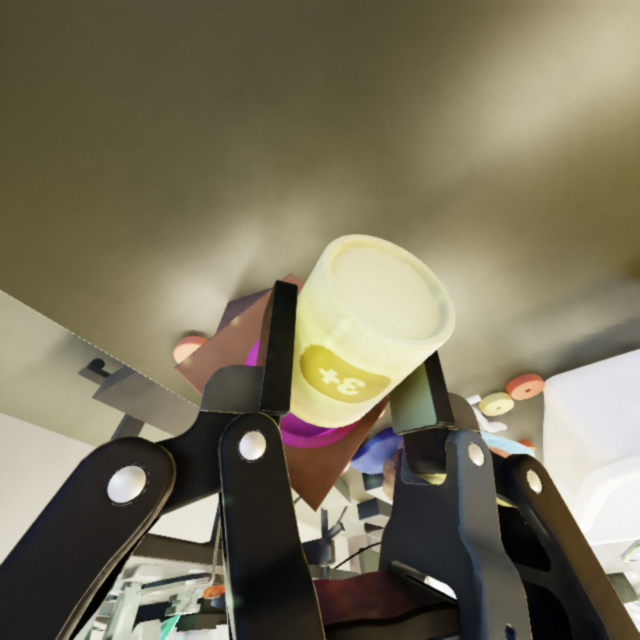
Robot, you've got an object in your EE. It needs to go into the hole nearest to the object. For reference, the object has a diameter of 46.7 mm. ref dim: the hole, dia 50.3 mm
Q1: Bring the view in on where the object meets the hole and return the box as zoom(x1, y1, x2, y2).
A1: zoom(230, 210, 480, 460)
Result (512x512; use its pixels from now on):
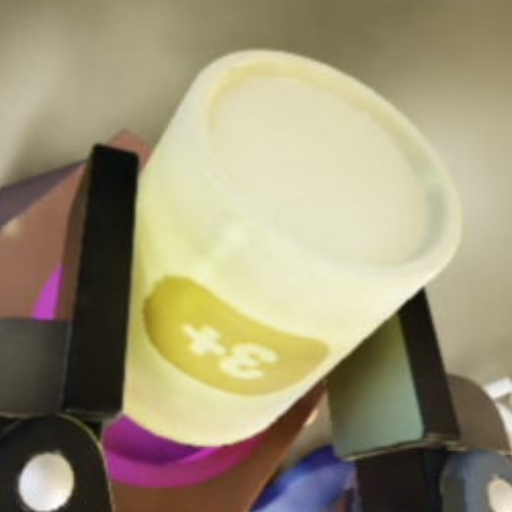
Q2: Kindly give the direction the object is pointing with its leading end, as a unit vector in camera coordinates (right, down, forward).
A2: [-0.33, 0.57, 0.75]
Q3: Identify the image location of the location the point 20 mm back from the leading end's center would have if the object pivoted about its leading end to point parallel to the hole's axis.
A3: [219, 286]
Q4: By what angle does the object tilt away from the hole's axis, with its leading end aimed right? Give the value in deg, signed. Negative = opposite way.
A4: -10
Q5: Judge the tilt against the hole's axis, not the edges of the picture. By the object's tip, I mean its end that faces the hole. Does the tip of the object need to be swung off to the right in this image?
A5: Yes.
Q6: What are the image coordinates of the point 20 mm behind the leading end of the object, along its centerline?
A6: [237, 266]
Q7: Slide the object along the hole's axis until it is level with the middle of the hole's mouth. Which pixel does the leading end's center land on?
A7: [180, 339]
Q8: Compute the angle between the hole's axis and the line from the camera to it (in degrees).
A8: 15°
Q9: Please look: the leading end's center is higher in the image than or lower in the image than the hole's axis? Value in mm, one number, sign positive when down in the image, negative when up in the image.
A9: -0.3
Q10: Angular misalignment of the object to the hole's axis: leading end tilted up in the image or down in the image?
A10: down
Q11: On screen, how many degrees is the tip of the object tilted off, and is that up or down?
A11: 11°, down
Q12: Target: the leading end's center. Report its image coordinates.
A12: [195, 319]
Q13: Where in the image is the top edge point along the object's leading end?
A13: [187, 222]
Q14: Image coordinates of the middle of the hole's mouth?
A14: [163, 340]
